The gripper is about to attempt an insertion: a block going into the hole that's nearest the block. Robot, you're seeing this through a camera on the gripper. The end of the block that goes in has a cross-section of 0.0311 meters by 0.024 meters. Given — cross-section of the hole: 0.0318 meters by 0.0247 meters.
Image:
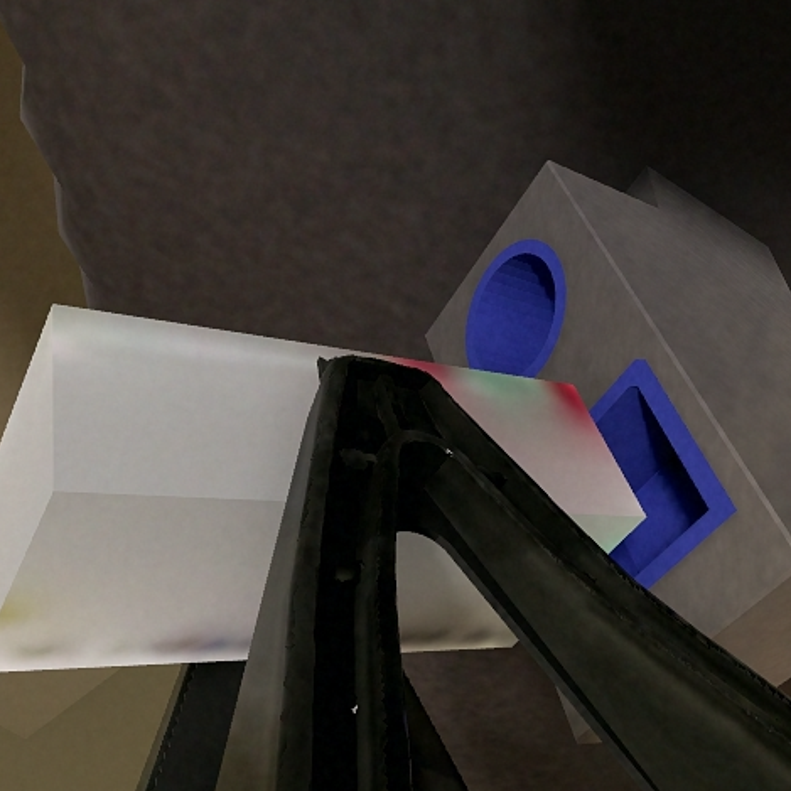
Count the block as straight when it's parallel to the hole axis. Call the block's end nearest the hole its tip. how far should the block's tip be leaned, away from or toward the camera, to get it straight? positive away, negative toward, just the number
-2°
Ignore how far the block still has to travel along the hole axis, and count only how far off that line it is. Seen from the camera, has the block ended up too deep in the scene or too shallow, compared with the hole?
Too shallow
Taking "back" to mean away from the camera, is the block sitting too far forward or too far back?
too far forward
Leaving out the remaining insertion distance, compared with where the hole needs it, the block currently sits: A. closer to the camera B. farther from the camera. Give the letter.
A
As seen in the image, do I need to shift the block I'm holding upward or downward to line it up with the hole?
upward
